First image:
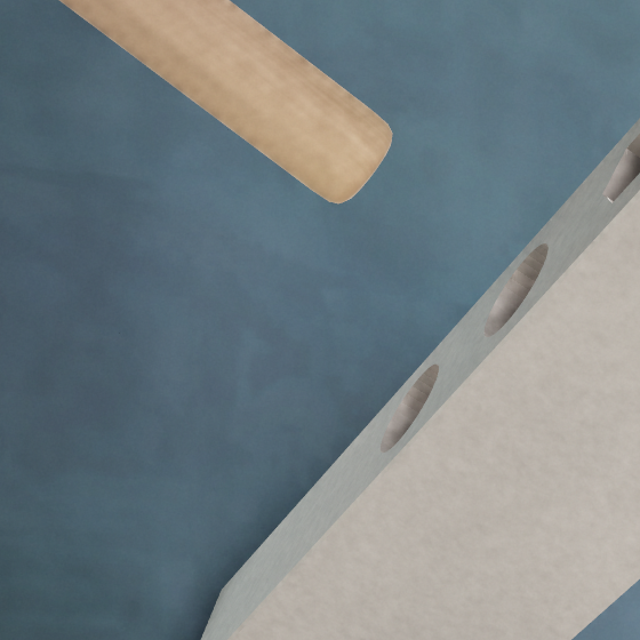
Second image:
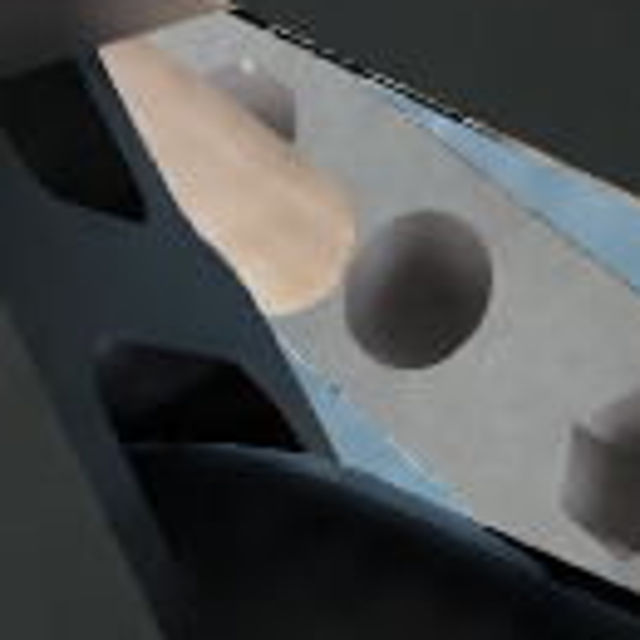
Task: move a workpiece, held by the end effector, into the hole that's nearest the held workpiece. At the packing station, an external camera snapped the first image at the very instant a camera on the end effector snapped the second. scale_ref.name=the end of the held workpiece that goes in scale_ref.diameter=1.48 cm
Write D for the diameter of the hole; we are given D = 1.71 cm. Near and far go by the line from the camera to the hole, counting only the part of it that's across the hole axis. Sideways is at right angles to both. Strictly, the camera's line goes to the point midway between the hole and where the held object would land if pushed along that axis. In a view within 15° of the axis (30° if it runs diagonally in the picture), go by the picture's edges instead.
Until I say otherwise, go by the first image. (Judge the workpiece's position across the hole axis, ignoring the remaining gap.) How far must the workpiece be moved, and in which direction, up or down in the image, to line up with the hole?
2.9 mm down
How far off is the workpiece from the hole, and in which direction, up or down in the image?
2.9 mm up
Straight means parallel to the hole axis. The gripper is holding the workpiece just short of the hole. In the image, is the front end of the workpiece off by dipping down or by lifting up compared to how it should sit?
down
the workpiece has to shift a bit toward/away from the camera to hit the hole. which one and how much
away, 5.4 mm
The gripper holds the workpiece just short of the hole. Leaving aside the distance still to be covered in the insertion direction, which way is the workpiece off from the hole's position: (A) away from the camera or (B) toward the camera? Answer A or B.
B
